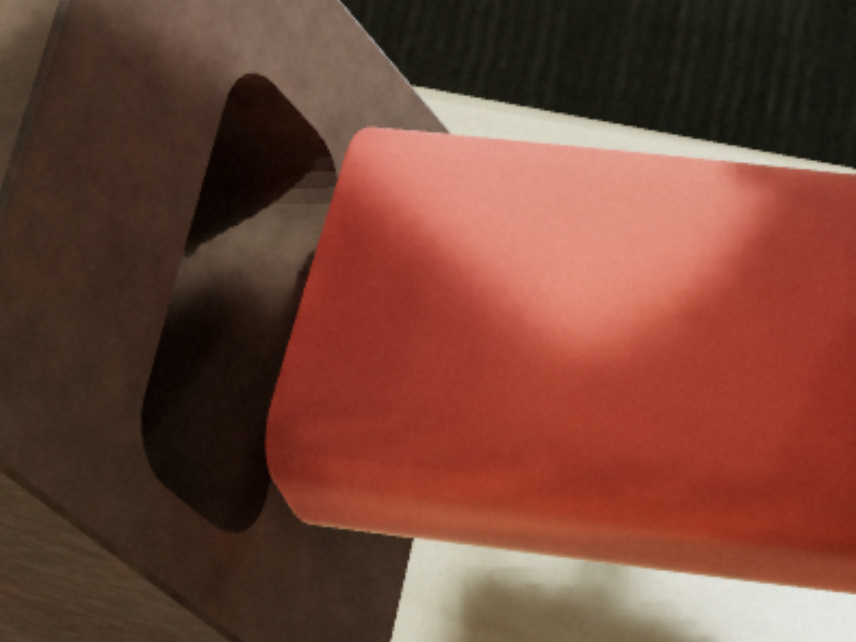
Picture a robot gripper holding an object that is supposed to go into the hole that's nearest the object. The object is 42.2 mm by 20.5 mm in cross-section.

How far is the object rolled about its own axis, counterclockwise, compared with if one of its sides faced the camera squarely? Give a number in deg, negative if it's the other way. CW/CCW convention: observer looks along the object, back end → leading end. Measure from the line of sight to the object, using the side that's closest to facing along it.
-28
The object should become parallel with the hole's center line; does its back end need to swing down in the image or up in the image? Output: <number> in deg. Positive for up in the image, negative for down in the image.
6
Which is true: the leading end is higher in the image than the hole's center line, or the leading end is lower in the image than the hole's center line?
Lower
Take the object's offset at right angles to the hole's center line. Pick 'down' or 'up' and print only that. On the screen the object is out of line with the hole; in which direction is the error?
down
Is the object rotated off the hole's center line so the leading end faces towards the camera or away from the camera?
Towards
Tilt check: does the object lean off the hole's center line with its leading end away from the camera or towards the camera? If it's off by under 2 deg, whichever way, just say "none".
Towards
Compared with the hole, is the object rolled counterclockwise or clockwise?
Clockwise
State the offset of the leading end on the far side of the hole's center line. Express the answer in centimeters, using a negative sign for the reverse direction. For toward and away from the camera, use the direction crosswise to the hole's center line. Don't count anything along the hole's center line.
0.44
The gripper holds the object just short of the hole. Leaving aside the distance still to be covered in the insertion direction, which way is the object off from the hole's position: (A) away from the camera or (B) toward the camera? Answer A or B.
A
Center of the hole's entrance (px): (245, 301)
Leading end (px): (332, 322)
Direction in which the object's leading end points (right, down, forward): [-0.89, -0.09, 0.45]
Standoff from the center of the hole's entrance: 0.81 cm
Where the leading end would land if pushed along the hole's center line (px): (267, 322)
